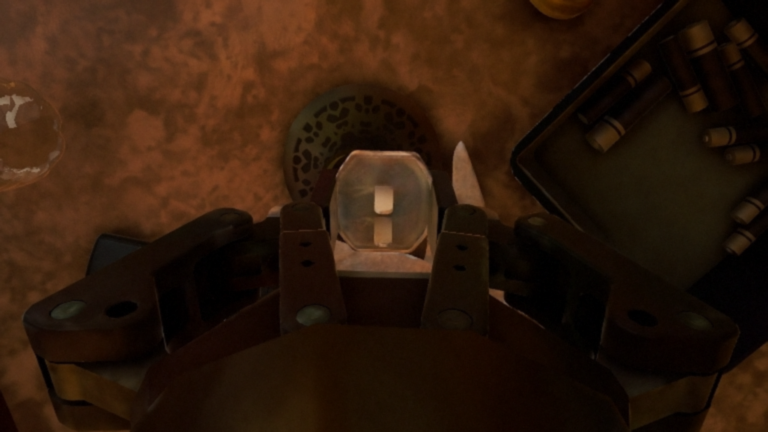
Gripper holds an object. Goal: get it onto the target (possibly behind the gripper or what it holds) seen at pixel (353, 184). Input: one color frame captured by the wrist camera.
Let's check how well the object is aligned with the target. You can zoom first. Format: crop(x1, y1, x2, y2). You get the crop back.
crop(260, 80, 470, 290)
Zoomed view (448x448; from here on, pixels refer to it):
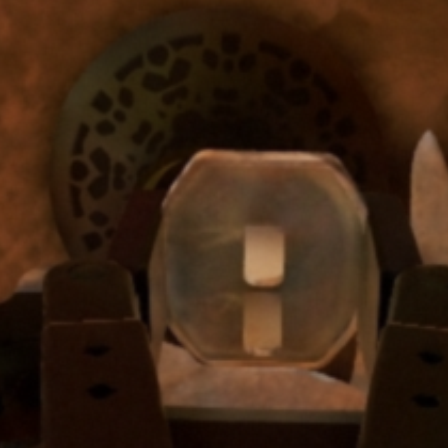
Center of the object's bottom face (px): (264, 259)
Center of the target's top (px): (199, 222)
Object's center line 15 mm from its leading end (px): (263, 305)

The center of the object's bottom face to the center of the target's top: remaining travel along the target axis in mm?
Hard to tell from nearly end-on: about 14 to 36 mm. A look from the side would settle it.
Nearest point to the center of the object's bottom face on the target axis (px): (187, 246)
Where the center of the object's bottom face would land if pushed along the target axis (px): (264, 234)
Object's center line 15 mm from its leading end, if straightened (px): (263, 275)

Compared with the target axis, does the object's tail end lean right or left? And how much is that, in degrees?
0 degrees

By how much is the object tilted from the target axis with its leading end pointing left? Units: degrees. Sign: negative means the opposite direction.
0

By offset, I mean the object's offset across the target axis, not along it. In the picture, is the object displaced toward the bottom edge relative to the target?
Yes

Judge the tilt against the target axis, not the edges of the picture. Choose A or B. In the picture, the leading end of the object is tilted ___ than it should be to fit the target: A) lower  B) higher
B

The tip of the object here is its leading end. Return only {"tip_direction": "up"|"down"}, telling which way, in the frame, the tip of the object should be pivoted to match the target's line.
{"tip_direction": "down"}
